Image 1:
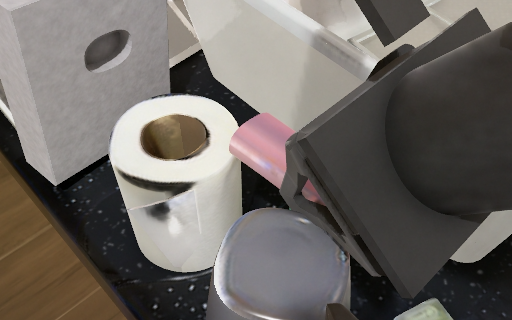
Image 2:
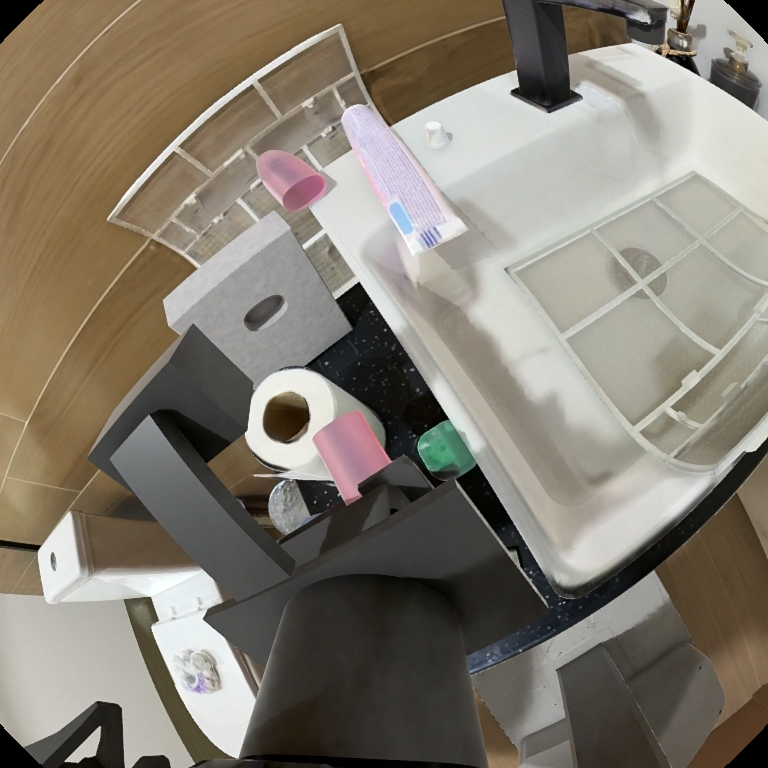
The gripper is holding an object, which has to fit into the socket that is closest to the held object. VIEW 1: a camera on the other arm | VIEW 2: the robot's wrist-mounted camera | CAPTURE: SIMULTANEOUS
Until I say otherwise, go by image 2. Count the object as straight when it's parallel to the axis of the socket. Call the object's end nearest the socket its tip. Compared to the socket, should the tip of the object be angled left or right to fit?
Left.
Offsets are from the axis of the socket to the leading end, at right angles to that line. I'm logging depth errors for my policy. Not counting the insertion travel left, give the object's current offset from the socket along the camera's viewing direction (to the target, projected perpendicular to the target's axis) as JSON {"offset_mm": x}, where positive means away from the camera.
{"offset_mm": -4.9}
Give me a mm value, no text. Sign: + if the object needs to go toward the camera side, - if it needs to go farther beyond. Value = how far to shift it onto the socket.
-4.9
